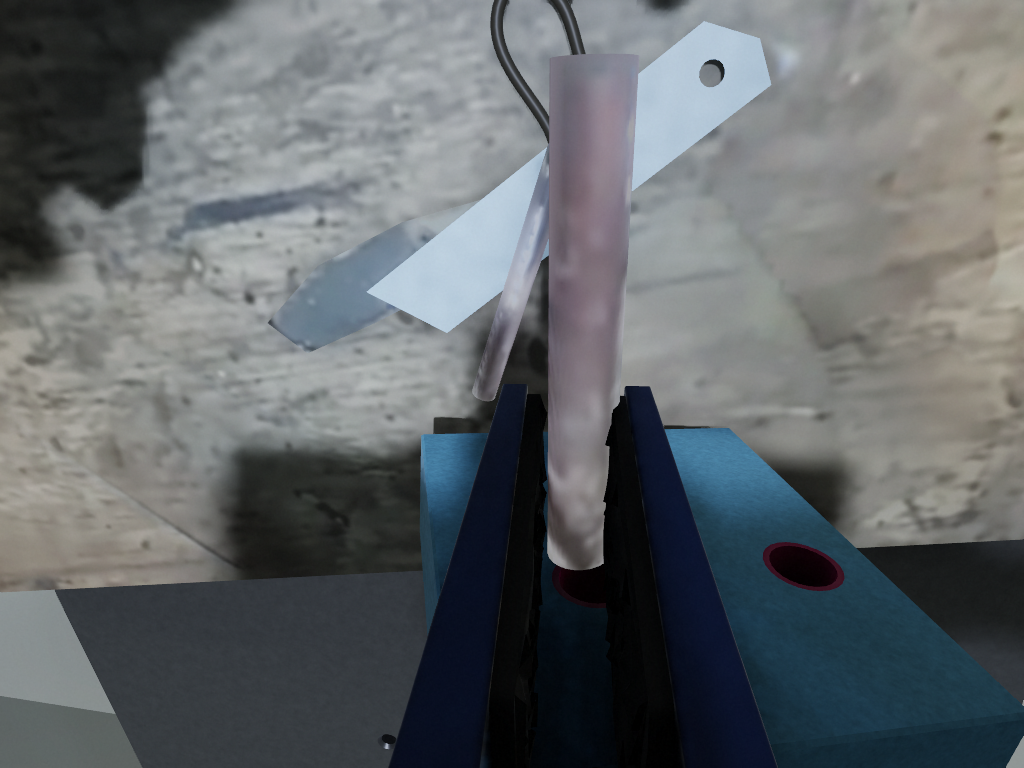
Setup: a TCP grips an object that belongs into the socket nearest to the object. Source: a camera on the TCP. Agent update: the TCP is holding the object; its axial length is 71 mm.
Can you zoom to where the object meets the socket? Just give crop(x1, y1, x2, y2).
crop(390, 310, 750, 670)
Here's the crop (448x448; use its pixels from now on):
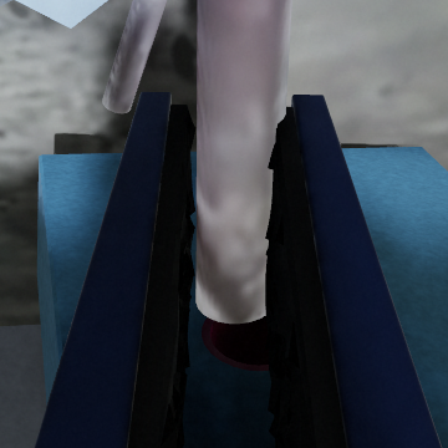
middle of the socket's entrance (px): (253, 336)
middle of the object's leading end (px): (235, 299)
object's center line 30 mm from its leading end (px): (242, 88)
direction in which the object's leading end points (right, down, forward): [0.02, 0.91, 0.40]
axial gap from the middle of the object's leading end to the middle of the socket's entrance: 5.4 mm
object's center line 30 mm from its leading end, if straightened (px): (265, 87)
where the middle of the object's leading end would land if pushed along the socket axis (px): (230, 333)

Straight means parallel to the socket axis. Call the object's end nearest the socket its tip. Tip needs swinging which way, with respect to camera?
Toward the camera.

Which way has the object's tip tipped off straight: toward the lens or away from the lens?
Away from the lens, by 1.6°.

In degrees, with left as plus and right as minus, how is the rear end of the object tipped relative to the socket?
+4.9°

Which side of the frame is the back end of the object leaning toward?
Left
